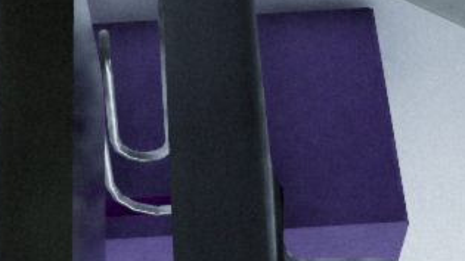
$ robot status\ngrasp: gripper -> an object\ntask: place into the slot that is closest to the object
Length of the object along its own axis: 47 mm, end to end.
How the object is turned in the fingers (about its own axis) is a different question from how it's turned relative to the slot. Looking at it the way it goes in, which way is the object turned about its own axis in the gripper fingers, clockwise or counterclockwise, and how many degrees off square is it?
7° clockwise
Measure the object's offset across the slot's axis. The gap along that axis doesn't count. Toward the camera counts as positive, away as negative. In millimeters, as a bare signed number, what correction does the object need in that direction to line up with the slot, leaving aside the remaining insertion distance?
-2
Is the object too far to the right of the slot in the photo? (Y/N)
Y
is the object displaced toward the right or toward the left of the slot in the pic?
toward the right
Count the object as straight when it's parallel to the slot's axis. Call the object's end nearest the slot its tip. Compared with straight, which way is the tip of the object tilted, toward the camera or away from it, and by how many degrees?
Toward the camera, 11°
